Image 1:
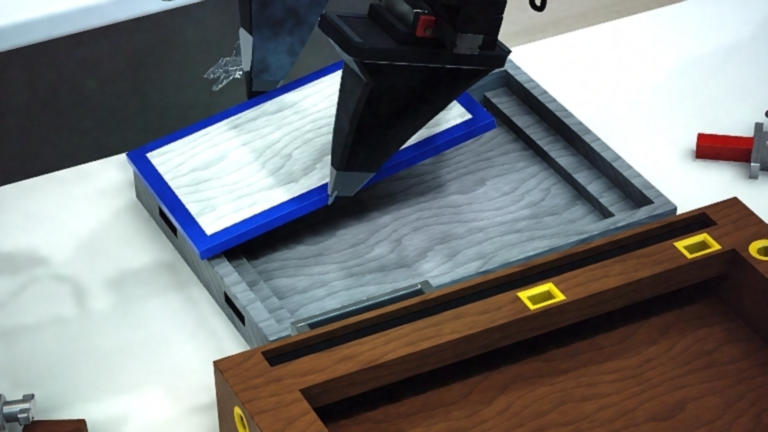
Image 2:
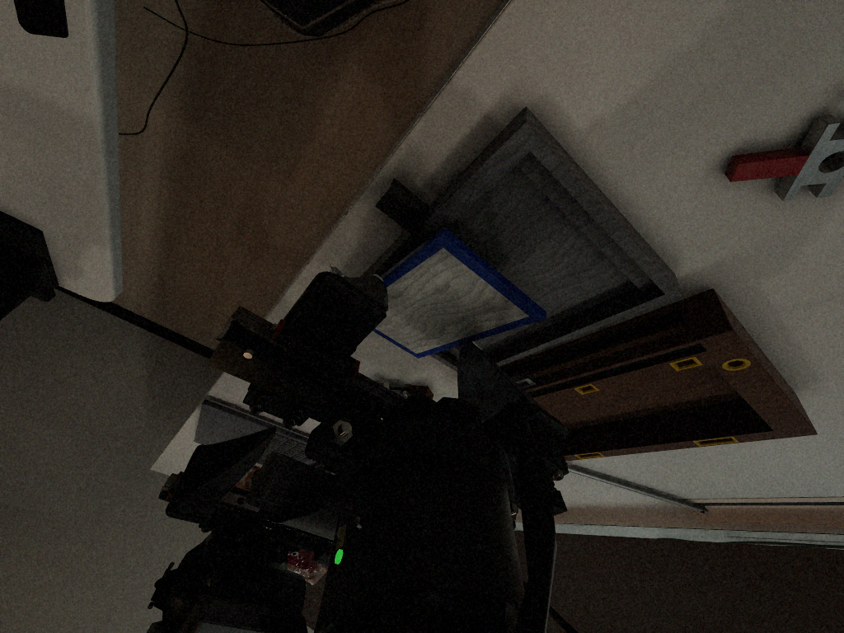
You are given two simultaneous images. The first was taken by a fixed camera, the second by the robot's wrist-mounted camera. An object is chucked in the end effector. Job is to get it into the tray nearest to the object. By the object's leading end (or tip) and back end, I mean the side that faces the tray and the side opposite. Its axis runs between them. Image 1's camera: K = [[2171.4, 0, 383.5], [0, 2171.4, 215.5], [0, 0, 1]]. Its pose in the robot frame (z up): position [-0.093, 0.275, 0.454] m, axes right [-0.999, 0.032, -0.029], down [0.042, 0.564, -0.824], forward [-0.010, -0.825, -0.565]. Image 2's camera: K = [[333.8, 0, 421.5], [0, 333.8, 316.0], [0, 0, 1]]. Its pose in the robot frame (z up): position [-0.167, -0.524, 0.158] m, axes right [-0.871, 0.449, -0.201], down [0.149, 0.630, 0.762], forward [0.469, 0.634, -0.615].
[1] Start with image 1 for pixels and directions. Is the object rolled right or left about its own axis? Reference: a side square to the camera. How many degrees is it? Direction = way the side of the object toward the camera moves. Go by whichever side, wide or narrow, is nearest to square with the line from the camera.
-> 17° right
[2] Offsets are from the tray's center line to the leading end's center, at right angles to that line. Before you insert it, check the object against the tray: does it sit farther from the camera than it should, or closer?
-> Farther
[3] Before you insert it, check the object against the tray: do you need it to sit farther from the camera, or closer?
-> Closer
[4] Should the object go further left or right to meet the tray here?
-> right
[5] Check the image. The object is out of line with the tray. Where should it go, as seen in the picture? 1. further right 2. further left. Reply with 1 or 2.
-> 1
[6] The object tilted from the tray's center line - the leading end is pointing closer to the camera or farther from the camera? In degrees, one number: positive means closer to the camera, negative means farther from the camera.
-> -3
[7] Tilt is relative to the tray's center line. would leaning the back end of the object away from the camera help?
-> yes
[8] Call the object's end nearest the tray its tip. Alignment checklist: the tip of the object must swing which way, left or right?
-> left
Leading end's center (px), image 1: [309, 146]
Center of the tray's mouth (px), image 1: [401, 186]
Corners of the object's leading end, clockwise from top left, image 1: [128, 163], [406, 42], [497, 128], [202, 261]
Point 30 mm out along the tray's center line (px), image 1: [399, 116]
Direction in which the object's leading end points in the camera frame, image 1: [0.17, 0.77, 0.61]
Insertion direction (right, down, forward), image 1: [0.03, 0.82, 0.57]
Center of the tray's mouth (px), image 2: [488, 301]
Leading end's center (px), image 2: [428, 308]
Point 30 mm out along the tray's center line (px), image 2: [484, 340]
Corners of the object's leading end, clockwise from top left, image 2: [342, 305], [444, 225], [547, 311], [420, 353]
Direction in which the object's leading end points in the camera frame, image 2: [0.30, -0.81, 0.50]
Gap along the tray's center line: 10.3 mm
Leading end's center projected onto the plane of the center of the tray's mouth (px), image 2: [431, 296]
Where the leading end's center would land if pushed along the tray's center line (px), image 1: [311, 169]
